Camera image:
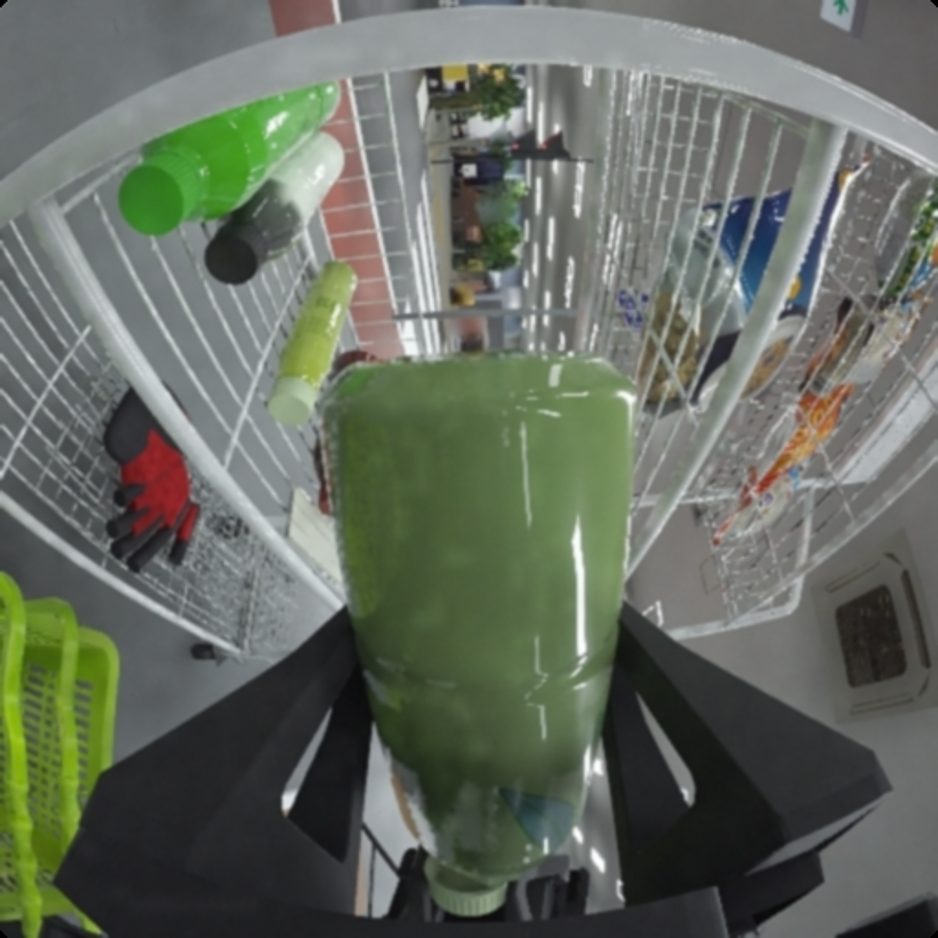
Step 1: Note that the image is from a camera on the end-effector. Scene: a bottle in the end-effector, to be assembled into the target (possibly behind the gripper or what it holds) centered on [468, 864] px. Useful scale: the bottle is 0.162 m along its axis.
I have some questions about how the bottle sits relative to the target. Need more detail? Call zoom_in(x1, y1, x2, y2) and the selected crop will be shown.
zoom_in(340, 608, 670, 938)
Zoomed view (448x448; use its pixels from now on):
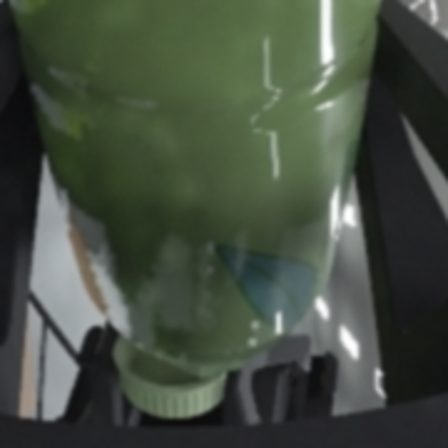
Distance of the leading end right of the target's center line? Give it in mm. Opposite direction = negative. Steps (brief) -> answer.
Leading end at [207, 335], target at [174, 348]
Gap along the axis ≈ 6.0 mm
Pushed straight in, it lands at [208, 348]
Its miss has a component of 34.4 px right
Scale that way ≈ 3.78 px/mm
Offset = 34.4 / 3.78 = 9.1 mm
So: 9.1
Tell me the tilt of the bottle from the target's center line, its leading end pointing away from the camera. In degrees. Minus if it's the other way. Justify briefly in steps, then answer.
If it were straight, the bottle would be seen about 40° from end-on
It's seen about 25° from end-on
Its tail end leans 40 - 25 = 15° closer to the camera, so its leading end points farther from the camera
So: 15
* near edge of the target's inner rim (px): [175, 387]
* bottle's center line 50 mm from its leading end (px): [205, 240]
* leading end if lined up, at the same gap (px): [172, 336]
